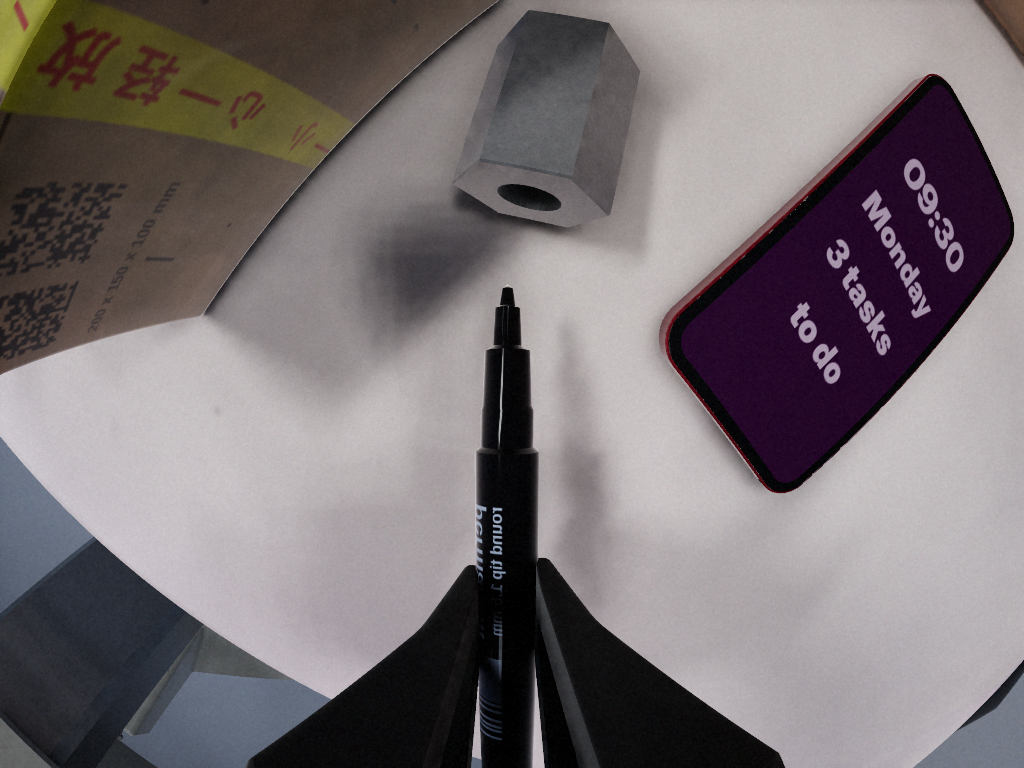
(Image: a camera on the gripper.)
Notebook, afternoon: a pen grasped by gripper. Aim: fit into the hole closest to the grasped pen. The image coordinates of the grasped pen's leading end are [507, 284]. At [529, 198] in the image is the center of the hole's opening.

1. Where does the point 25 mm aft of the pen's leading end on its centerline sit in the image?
[507, 396]
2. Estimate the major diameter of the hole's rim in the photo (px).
66
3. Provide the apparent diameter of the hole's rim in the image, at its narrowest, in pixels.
22
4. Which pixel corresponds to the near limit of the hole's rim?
[532, 186]
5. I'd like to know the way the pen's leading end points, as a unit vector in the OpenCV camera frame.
[0.00, -1.00, 0.03]
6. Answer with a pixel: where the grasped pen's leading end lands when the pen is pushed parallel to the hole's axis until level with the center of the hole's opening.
[528, 203]
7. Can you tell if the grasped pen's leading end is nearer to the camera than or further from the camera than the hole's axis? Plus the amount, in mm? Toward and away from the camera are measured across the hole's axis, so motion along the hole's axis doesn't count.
3.6 mm further
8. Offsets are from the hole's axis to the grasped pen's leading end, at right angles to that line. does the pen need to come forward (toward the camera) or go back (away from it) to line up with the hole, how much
forward, 3.6 mm
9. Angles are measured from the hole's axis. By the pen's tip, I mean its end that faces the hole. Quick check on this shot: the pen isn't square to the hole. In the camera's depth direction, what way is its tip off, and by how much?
Away from the camera, 5°
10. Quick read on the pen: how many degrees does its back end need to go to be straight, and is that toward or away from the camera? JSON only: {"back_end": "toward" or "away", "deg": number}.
{"back_end": "away", "deg": 5}
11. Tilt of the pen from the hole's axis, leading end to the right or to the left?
left
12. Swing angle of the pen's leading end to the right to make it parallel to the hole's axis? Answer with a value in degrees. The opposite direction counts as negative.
+14
